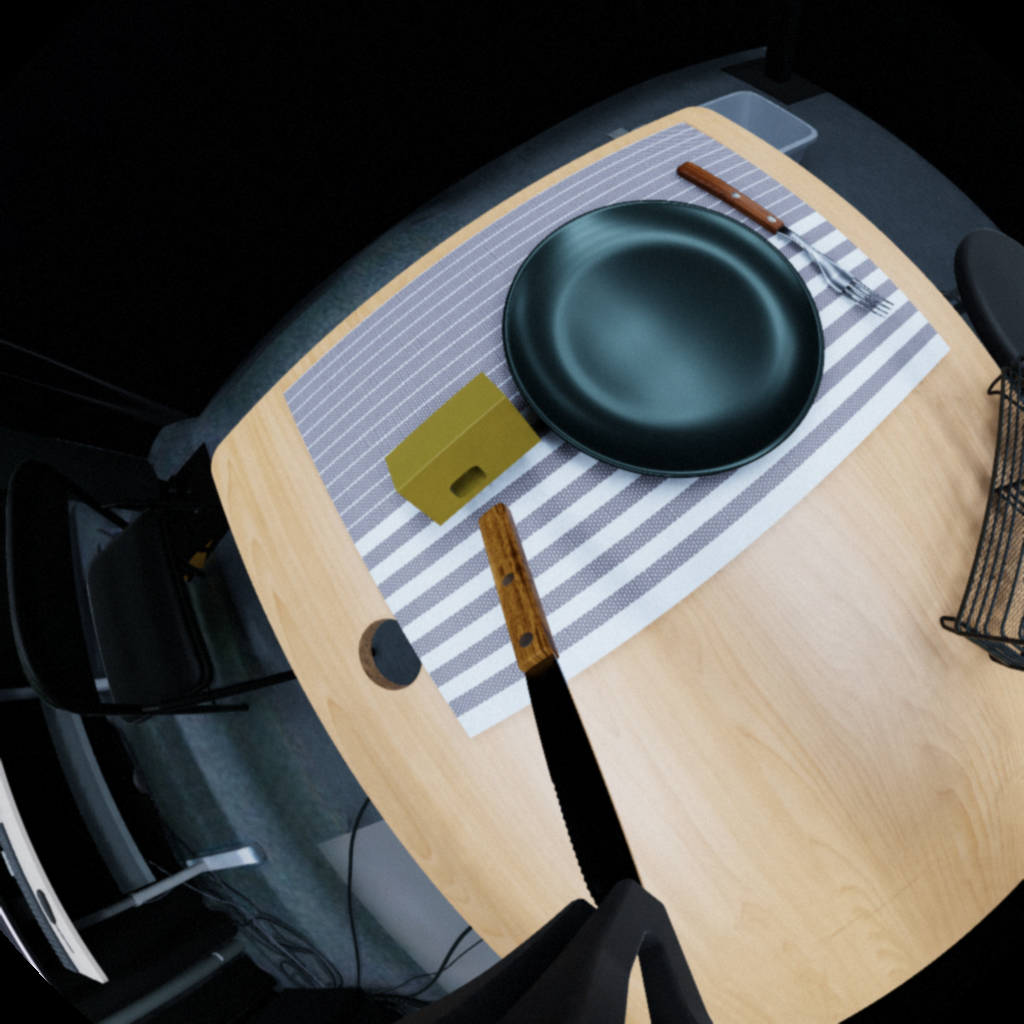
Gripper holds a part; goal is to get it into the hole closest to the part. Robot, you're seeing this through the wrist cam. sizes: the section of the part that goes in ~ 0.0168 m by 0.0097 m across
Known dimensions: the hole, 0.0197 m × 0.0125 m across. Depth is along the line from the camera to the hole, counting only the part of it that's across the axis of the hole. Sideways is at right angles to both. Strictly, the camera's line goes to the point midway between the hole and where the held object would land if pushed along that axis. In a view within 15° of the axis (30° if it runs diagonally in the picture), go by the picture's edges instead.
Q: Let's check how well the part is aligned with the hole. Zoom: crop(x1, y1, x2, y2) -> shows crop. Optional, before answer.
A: crop(410, 450, 560, 600)
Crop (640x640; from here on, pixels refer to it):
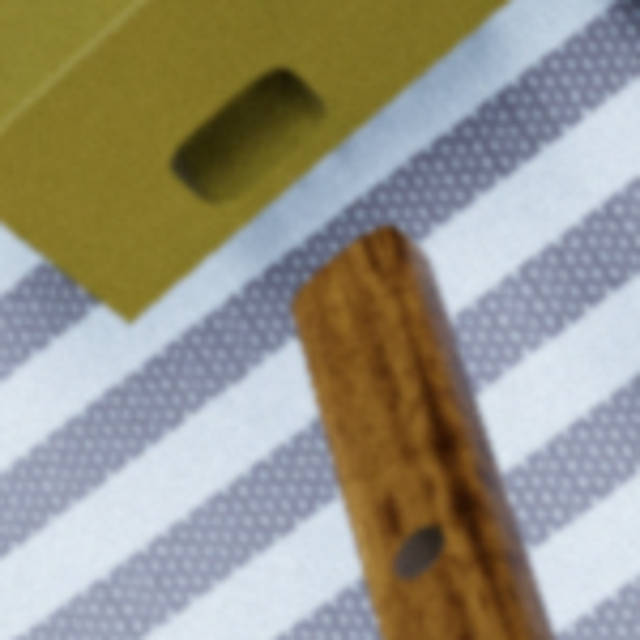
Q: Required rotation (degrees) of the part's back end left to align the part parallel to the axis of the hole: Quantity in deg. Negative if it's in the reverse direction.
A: -7
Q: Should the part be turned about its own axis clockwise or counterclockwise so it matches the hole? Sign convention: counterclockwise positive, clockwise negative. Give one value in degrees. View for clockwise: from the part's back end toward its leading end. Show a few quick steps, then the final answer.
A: Across its leading end, its midline runs from [311, 309] to [401, 235]
Matched to the hole, that would run from [309, 307] to [403, 236]
So it's rolled about 2° counterclockwise
=> -2
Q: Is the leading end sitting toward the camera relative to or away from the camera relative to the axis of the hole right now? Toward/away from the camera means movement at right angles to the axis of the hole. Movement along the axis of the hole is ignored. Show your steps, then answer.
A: Leading end at [356, 272], hole at [248, 137]
Gap along the axis ≈ 21.7 mm
Pushed straight in, it lands at [295, 171]
Its miss has a component of 53.4 px away from the camera
Scale that way ≈ 6.17 px/mm
Offset = 53.4 / 6.17 = 8.7 mm
=> Away
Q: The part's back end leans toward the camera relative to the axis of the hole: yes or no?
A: Yes
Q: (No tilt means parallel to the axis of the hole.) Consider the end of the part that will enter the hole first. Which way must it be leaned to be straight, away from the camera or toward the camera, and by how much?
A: Toward the camera, 12°
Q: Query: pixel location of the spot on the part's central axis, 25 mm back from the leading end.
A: [393, 390]
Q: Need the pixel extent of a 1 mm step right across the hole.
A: 8.1
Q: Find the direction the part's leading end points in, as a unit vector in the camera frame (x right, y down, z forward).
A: [-0.19, -0.51, 0.84]
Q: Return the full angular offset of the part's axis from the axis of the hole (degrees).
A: 14
